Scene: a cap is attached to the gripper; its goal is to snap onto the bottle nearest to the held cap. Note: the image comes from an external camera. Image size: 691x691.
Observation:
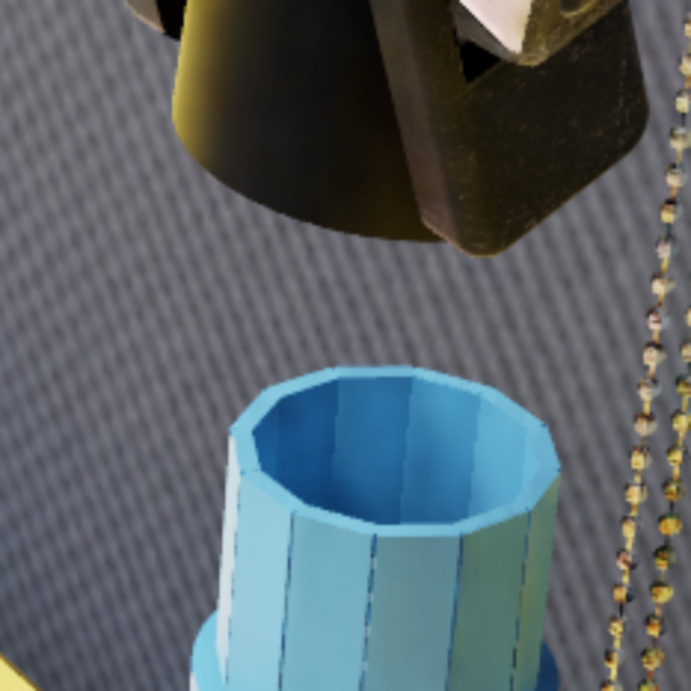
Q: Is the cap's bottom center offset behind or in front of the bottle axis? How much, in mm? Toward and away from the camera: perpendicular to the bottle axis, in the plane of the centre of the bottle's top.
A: in front, 9.4 mm
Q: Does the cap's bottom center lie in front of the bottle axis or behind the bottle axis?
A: in front
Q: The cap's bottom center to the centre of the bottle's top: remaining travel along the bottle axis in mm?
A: 38.3 mm
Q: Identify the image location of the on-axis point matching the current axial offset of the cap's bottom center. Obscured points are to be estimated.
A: (427, 93)
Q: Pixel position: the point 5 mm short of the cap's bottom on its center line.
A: (385, 88)
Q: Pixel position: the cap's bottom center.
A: (377, 136)
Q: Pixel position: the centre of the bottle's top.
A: (395, 447)
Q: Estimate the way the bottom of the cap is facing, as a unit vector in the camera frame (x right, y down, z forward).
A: [-0.16, 0.84, 0.52]
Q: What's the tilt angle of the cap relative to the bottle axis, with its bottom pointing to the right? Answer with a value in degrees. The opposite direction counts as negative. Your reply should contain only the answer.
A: -4
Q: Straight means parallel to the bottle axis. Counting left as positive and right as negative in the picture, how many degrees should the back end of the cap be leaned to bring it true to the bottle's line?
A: 4°
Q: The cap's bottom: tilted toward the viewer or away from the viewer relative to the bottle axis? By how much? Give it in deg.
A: away, 1 deg
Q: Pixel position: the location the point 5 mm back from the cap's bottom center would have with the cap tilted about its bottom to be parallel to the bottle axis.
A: (381, 87)
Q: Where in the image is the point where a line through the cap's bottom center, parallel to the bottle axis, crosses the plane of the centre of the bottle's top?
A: (347, 495)
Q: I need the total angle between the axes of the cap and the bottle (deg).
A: 4 deg
